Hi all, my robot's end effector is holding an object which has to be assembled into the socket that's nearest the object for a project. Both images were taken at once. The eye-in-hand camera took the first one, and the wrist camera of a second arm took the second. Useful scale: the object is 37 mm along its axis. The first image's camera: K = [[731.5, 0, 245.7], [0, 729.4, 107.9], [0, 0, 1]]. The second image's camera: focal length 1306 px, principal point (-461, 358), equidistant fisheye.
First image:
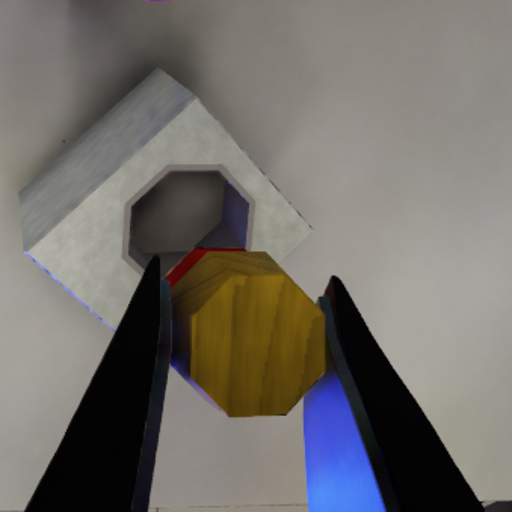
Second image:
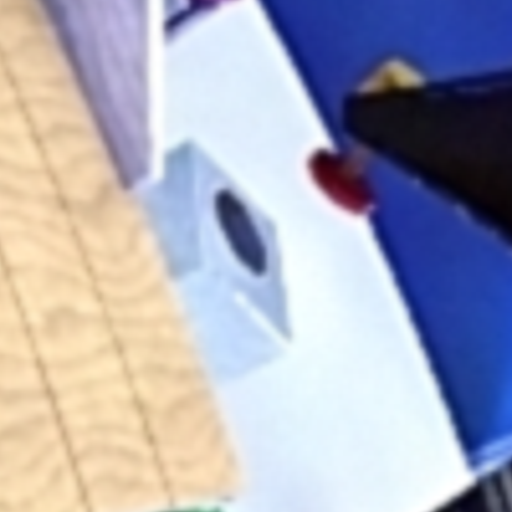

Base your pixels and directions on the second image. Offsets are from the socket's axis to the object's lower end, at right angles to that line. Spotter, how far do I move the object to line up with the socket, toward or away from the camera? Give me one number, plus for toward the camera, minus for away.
-3.6 mm
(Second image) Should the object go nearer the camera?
No
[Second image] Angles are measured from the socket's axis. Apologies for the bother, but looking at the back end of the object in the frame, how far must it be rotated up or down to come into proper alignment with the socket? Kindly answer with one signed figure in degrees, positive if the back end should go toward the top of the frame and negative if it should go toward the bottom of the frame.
-19°
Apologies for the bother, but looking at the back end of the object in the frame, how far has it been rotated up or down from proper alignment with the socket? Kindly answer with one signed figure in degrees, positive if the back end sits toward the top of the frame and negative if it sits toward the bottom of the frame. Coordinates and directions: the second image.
+19°
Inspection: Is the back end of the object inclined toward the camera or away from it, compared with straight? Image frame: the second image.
The back end is inclined 8° toward the camera.
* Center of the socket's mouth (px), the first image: (190, 228)
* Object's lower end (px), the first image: (215, 306)
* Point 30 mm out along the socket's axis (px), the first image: (229, 286)
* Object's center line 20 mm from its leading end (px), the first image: (235, 324)
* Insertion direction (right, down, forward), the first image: [-0.32, -0.21, 0.93]
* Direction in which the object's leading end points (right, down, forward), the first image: [-0.20, 0.13, 0.97]
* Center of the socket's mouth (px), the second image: (241, 232)
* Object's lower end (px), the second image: (337, 186)
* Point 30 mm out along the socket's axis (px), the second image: (327, 183)
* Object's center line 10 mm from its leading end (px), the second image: (358, 159)
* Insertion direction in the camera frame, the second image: [-0.51, 0.39, 0.76]
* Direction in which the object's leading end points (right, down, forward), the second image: [-0.25, 0.63, 0.74]
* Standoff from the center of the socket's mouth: 33.3 mm
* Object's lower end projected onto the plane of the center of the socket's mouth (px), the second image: (241, 240)
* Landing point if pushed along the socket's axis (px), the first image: (174, 238)
